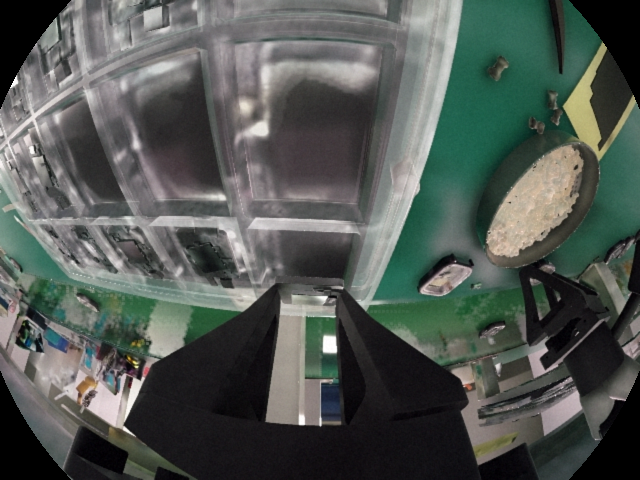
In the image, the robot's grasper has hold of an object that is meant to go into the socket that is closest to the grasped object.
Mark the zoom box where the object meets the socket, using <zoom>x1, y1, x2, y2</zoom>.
<zoom>190, 140, 410, 360</zoom>
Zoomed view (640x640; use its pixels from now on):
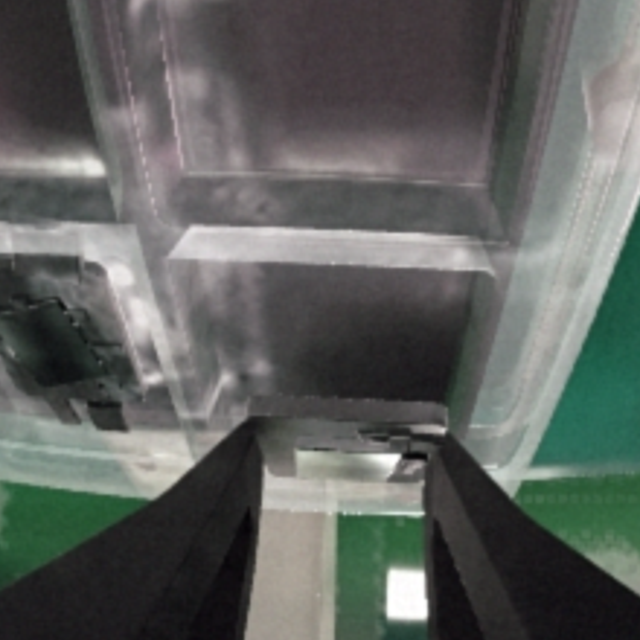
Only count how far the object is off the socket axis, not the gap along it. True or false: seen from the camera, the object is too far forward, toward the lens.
False
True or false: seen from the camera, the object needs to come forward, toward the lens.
True
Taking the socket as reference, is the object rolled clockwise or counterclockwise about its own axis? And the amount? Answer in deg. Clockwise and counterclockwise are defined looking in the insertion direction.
0°
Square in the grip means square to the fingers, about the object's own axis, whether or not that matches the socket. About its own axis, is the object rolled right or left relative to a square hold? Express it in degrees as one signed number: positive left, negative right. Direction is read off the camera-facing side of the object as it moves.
1
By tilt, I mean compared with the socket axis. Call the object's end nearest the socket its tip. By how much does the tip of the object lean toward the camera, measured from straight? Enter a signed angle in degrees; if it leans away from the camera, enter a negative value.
14°
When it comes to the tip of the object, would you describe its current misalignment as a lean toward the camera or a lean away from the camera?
Toward
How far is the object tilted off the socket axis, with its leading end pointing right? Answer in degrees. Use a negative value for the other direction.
0
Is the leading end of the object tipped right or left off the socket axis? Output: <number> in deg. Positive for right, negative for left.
0
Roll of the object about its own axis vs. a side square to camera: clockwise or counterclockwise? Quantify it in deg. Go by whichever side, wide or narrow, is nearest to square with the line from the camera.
Counterclockwise, 1°
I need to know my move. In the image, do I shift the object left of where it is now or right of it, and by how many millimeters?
Left of it, 3 mm
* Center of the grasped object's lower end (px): (346, 436)
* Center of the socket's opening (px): (332, 401)
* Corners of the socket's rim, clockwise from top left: (168, 260), (501, 274), (441, 489), (224, 480)
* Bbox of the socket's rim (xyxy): [168, 260, 501, 489]
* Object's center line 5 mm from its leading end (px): (345, 465)
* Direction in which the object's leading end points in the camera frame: [0.03, -0.88, 0.48]
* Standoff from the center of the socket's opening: 6 mm
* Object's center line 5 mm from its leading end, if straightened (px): (345, 462)
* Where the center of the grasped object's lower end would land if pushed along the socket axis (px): (347, 408)
